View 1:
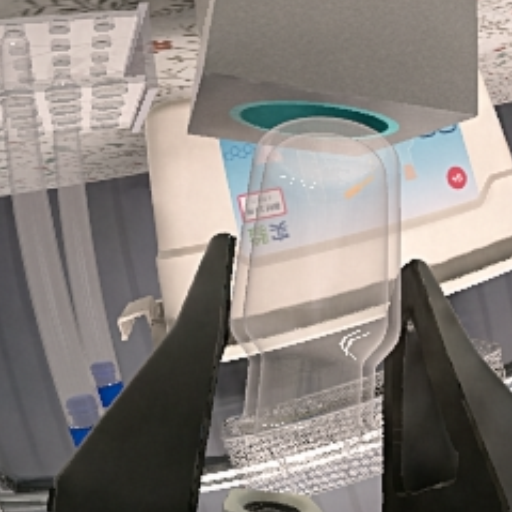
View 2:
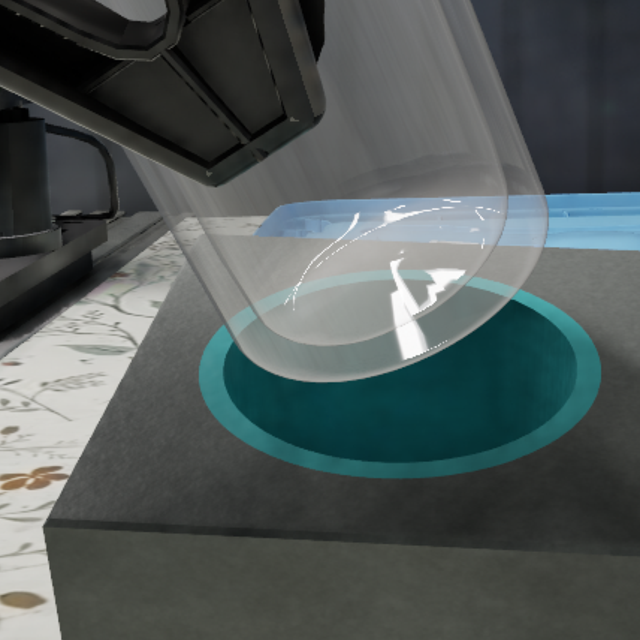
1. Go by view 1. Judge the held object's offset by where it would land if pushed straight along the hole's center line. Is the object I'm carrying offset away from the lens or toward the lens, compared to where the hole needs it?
It's offset away from the lens.
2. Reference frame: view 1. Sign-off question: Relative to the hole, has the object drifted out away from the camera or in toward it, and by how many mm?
Out away from the camera, 0.7 mm
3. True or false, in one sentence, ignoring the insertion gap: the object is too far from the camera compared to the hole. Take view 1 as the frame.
True, it is too far from the camera.
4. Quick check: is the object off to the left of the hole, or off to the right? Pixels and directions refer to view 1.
It's off to the right.
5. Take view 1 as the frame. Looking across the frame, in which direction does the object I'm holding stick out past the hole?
To the right.
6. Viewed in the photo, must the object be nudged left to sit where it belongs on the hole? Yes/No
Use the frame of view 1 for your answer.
Yes
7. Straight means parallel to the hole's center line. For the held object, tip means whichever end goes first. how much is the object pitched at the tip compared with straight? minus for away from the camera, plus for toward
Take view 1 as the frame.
-22°
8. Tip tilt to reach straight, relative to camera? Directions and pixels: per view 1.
22° toward the camera.
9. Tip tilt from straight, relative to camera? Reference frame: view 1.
22° away from the camera.
